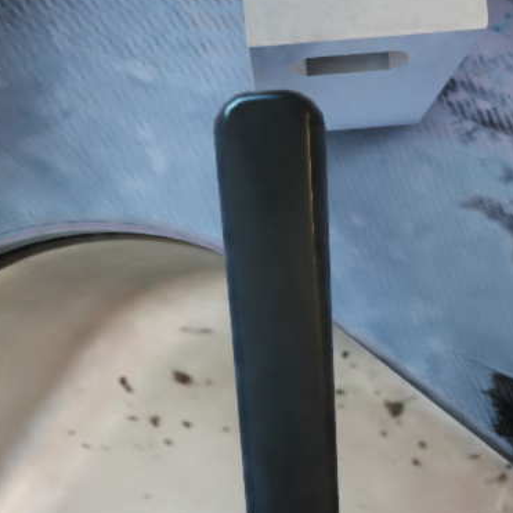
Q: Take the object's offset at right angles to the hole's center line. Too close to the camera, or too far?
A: Too close.

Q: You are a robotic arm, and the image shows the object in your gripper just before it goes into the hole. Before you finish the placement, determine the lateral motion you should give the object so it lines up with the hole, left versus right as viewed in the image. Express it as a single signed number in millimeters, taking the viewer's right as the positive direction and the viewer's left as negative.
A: +13.8 mm

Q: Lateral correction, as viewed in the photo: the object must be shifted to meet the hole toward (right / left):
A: Right

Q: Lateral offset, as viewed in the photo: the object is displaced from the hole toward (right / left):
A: Left
